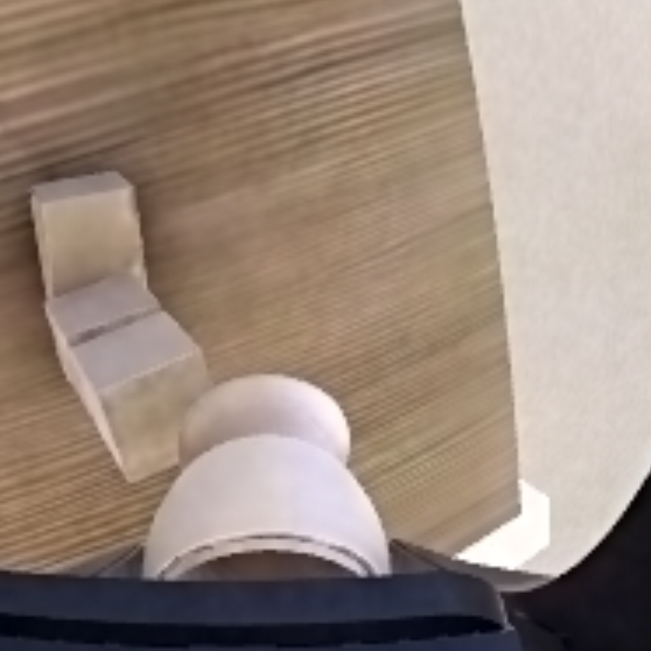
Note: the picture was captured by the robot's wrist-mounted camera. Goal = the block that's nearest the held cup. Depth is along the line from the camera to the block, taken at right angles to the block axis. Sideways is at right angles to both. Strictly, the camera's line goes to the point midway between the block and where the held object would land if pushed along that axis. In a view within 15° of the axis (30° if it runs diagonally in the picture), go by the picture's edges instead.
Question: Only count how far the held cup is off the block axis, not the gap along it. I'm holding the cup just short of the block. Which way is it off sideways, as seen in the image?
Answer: Right.
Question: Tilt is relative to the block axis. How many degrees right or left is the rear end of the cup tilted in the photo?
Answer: 24° left.
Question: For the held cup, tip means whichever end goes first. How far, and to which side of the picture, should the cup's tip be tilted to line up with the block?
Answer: 24° to the left
